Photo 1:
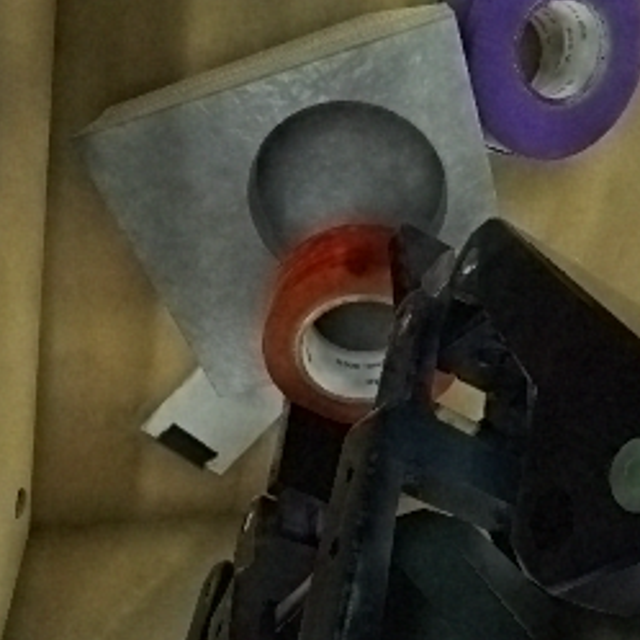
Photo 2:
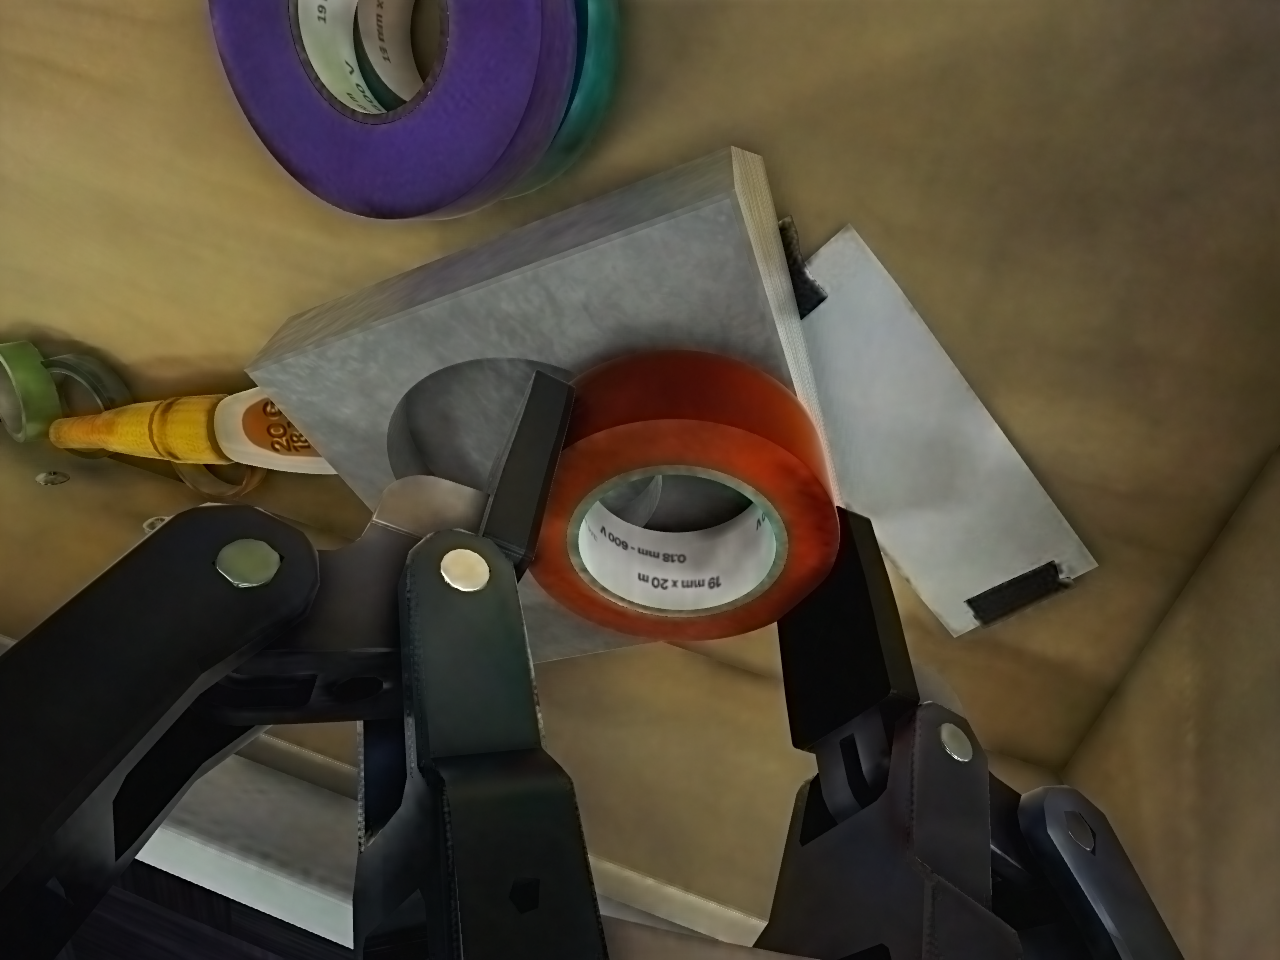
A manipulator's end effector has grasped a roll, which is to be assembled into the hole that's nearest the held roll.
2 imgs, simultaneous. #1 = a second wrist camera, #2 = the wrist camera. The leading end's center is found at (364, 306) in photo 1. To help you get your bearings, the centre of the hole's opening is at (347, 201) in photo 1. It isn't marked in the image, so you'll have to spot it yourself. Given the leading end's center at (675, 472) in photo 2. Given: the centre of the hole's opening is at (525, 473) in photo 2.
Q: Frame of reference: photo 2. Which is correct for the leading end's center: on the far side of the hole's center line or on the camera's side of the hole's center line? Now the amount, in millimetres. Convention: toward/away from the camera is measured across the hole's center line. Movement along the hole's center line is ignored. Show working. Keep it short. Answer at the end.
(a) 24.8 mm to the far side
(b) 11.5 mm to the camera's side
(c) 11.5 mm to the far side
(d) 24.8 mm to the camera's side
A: Photo 2: leading end at (675, 472), hole at (525, 473)
Photo 1: leading end at (364, 306), hole at (347, 201)
Let g be the gap along the axis, d the offset away from photo 2's camera, and s the offset to the right in photo 2
s ≈ 27.9 mm
In photo 2 it looks -7.4 mm out along the axis: 0.7 g + 0.71 d - 0.1 s = -7.4
In photo 1 it looks 7.8 mm across the axis (right is positive): -0.99 d - 0.13 s = 7.8
Solving: g = 5.1 mm, d = -11.5 mm
Final answer: b
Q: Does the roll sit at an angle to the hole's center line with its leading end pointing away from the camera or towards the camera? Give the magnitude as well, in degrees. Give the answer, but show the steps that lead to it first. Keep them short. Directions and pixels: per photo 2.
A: Leading end at (675, 472)
10 mm back along its center line: (674, 510)
If it were straight, that would be at (673, 511)
The difference has a component of 0.4 px towards the camera
At about 4.15 px/mm, that's 0.4 / 4.15 = 0.1 mm
Its tail end leans asin(0.1 / 10) = 1° that way, so its leading end points away from the camera
Final answer: 1 degree away
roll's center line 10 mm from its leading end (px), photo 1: (363, 328)
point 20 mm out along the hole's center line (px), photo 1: (343, 237)
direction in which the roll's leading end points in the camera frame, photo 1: [0.00, -0.49, 0.87]
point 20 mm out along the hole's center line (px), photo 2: (504, 550)
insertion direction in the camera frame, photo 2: [0.07, -0.68, 0.73]
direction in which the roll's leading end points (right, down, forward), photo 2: [0.05, -0.67, 0.74]
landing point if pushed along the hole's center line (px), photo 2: (676, 453)
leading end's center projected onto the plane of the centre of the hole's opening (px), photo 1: (364, 295)
